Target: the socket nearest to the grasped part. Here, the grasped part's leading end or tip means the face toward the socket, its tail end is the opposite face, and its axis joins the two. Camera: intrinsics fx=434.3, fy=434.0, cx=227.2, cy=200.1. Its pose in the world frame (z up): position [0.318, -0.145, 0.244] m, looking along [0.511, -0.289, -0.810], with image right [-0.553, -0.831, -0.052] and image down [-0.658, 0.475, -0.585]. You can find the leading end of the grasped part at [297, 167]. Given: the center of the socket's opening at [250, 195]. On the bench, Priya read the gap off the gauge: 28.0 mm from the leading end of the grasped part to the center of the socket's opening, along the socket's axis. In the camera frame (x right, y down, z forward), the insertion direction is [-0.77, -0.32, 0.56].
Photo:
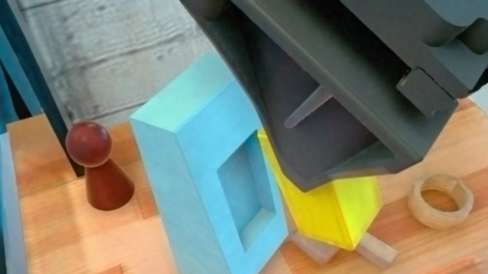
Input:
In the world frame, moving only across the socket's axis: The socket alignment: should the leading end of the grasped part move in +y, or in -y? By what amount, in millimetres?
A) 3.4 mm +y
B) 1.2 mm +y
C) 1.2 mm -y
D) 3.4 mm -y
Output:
A

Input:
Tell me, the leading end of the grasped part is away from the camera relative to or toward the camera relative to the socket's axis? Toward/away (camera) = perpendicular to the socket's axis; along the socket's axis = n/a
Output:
toward

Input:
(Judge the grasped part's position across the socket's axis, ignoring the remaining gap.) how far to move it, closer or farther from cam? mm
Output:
farther, 16.7 mm

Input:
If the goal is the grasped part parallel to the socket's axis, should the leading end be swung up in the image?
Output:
yes

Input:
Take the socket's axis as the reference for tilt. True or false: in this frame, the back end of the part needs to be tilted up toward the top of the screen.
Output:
False

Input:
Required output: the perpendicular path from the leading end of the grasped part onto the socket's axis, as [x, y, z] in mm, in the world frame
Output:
[-7.2, 3.4, -24.7]

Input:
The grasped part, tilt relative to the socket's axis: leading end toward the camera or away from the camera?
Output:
away

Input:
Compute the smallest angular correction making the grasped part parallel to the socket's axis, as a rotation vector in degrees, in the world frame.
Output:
[3, -9, 1]

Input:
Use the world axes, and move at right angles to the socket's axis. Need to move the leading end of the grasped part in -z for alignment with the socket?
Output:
yes

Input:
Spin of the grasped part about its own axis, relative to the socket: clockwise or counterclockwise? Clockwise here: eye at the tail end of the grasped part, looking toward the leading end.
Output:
counterclockwise

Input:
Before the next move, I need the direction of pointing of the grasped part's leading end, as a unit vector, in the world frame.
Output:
[0.88, 0.28, -0.38]

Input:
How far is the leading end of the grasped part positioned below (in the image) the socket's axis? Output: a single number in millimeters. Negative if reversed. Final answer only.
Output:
-19.8

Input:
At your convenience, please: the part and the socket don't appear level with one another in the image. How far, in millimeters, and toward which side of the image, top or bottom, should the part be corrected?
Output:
Toward the bottom, 19.8 mm

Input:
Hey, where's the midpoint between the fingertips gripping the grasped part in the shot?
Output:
[313, 156]

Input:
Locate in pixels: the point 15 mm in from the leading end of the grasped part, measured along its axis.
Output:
[327, 173]

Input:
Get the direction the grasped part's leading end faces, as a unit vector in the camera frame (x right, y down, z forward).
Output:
[-0.70, -0.22, 0.68]

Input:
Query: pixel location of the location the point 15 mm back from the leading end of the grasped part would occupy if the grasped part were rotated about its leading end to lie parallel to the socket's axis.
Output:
[328, 177]

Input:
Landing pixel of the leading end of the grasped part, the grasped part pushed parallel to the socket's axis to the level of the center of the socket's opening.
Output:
[246, 150]
